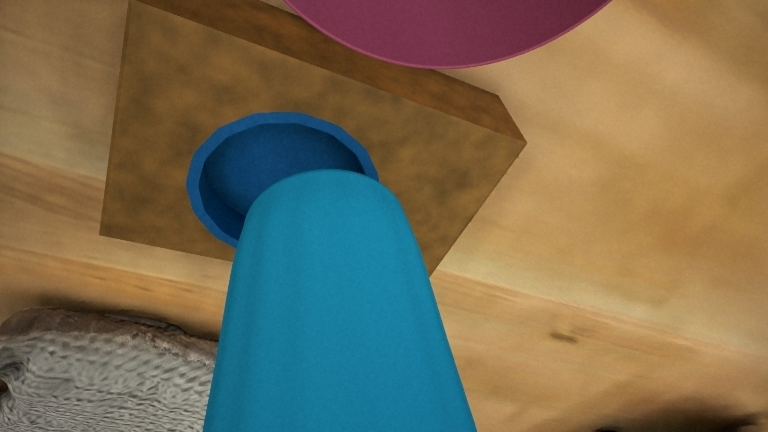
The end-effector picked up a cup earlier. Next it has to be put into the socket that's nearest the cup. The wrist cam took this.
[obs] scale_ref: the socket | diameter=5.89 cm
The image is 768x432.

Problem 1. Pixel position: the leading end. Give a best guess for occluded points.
(325, 220)
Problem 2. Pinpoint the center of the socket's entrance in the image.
(286, 194)
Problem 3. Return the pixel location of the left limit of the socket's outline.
(199, 194)
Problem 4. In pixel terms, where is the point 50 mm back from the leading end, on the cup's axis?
(335, 353)
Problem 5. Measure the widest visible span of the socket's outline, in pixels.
170 px
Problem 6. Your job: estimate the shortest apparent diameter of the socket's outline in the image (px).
129 px
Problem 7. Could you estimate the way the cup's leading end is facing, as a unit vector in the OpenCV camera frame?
[-0.13, -0.73, 0.67]
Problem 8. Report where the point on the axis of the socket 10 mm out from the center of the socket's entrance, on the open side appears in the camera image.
(285, 213)
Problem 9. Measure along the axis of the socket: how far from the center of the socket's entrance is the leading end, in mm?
12.4 mm
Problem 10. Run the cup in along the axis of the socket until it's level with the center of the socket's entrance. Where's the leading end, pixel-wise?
(324, 198)
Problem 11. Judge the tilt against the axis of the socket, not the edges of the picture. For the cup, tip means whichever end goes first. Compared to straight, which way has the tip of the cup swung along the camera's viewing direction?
Toward the camera
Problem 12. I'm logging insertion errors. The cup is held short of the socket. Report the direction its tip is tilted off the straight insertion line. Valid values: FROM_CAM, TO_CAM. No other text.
TO_CAM
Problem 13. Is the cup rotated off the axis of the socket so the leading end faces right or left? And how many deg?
left, 1.0°
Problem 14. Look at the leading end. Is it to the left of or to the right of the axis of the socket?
right
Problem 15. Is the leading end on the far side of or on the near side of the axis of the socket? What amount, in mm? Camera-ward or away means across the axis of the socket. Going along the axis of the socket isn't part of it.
far side, 1.6 mm
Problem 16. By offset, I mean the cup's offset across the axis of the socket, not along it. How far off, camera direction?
1.6 mm too far from the camera.
